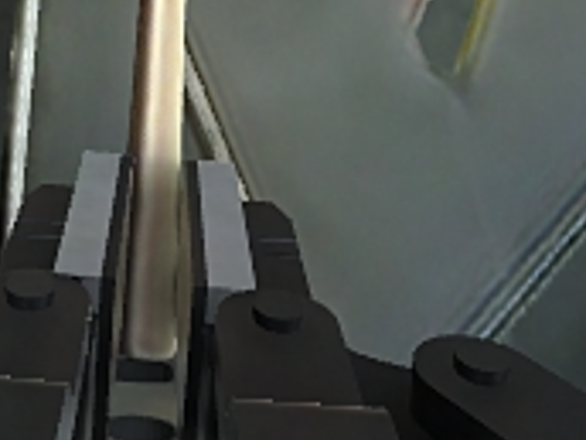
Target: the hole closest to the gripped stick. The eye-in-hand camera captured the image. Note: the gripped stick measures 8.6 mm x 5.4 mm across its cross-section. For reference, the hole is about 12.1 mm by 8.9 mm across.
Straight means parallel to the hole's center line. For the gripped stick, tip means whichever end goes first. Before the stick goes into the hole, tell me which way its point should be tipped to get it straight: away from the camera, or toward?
Away
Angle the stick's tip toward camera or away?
away
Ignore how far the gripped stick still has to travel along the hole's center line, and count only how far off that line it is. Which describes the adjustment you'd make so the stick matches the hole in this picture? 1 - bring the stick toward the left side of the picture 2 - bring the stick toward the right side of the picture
1
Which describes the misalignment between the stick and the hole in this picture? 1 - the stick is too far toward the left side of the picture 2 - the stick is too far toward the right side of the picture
2
